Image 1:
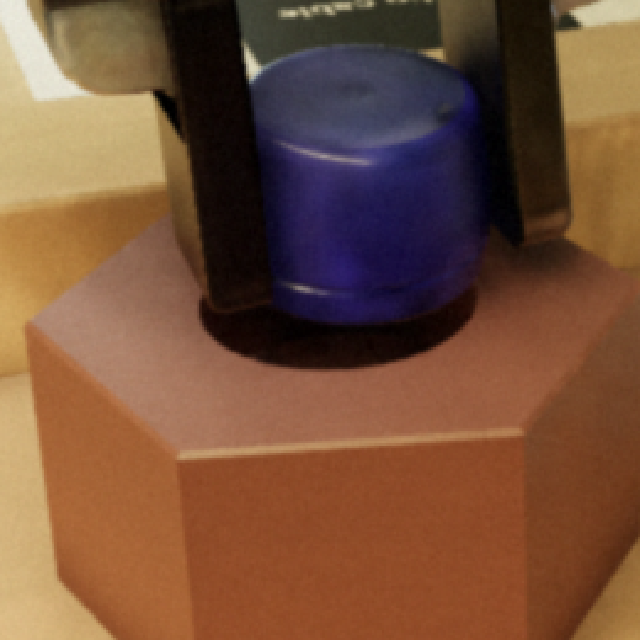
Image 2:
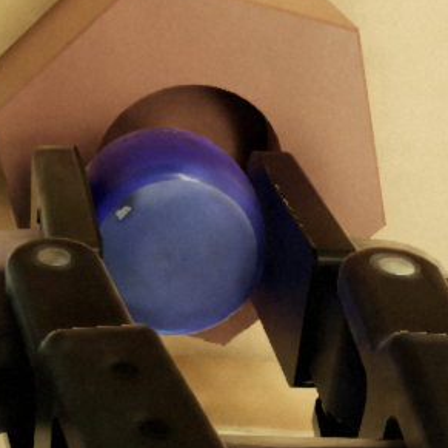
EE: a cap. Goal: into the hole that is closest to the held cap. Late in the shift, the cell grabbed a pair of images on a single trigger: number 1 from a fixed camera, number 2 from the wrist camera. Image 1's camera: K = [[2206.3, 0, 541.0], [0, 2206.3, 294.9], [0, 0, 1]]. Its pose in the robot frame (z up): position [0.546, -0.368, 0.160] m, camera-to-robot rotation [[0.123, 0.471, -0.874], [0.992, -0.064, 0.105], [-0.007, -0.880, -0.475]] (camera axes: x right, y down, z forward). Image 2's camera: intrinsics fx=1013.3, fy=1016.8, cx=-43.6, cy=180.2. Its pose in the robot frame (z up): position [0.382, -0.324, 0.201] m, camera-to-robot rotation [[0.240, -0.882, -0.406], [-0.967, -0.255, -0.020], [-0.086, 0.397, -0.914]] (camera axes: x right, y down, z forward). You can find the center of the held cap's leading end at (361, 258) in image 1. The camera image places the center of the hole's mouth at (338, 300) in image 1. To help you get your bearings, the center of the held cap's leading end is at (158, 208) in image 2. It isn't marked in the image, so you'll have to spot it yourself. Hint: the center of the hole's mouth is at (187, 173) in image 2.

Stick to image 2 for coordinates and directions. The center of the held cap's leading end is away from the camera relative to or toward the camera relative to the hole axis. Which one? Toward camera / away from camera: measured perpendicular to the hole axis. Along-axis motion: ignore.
away
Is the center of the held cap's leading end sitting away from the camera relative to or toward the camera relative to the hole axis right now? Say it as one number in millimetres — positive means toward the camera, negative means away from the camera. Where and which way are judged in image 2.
-4.2
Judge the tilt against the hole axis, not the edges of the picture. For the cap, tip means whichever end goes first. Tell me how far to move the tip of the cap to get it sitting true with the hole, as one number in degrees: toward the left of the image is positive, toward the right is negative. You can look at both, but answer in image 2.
-2°
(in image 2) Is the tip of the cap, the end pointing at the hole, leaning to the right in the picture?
No
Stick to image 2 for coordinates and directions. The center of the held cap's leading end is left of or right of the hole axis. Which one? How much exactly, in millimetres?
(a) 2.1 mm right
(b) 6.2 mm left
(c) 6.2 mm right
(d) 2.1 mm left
b
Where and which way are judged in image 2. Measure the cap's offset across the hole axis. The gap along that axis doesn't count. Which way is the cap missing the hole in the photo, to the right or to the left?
It's missing it to the left.
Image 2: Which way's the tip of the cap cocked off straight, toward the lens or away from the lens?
Away
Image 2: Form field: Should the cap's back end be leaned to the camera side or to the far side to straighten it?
The back end should be leaned 5° to the far side.
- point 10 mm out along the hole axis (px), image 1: (334, 222)
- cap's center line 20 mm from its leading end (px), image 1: (356, 107)
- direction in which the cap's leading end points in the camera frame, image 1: [-0.02, 0.84, 0.55]
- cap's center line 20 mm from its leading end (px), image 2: (173, 252)
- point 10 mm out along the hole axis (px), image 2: (194, 197)
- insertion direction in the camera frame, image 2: [0.09, -0.40, 0.91]
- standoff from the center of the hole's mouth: 1.7 mm
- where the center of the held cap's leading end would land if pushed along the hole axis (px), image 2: (157, 203)
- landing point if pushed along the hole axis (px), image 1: (361, 271)
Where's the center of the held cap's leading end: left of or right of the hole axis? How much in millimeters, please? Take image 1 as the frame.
right, 2.8 mm
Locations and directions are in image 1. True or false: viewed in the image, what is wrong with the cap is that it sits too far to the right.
True
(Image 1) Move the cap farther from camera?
No
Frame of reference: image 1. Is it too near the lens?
No
